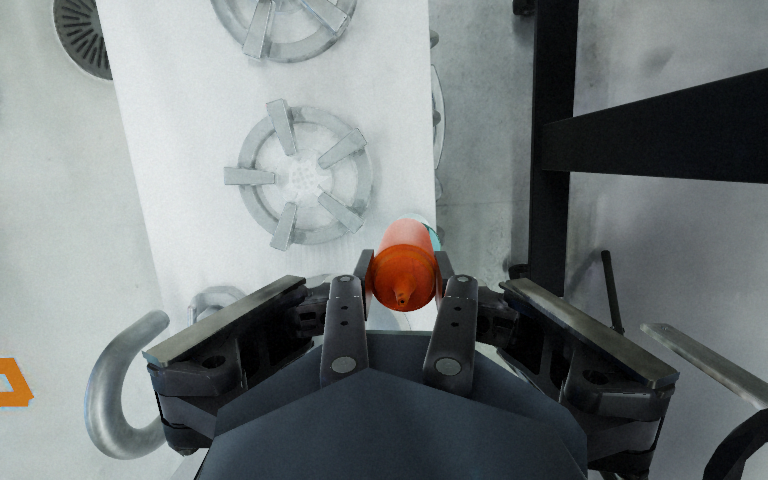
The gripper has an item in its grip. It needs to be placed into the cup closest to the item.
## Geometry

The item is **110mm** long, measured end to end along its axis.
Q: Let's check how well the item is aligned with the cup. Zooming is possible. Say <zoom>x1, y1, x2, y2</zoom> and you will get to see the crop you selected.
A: <zoom>310, 180, 490, 360</zoom>
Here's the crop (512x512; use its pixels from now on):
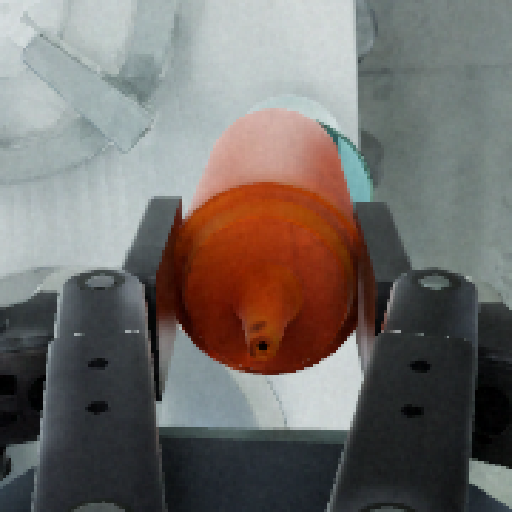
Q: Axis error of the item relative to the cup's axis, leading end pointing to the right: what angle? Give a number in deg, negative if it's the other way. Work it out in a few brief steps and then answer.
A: Leading end at (275, 173)
50 mm back along its center line: (271, 227)
If it were straight, that would be at (275, 229)
The difference has a component of 4.4 px to the left
At about 4.86 px/mm, that's 4.4 / 4.86 = 0.9 mm
Its tail end leans asin(0.9 / 50) = 1° that way, so its leading end points to the right
Answer: 1
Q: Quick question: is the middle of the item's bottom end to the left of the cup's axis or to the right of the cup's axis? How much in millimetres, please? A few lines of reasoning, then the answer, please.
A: Leading end at (275, 173), cup at (290, 198)
Gap along the axis ≈ 27.1 mm
Pushed straight in, it lands at (274, 151)
Its miss has a component of 16.5 px to the left
Scale that way ≈ 3.53 px/mm
Offset = 16.5 / 3.53 = 4.7 mm
Answer: left, 4.7 mm
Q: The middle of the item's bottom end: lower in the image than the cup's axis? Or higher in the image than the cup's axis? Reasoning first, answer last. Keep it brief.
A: Leading end at (275, 173), cup at (290, 198)
Gap along the axis ≈ 27.1 mm
Pushed straight in, it lands at (274, 151)
Its miss has a component of 47.3 px toward the top of the picture
Scale that way ≈ 3.43 px/mm
Offset = 47.3 / 3.43 = 13.8 mm
Answer: higher
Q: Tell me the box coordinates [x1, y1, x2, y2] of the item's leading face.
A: [208, 107, 341, 237]
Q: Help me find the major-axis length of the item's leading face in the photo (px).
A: 134 px
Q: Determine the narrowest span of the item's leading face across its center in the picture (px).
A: 129 px
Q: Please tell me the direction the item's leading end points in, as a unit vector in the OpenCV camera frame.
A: [0.08, -0.22, 0.97]
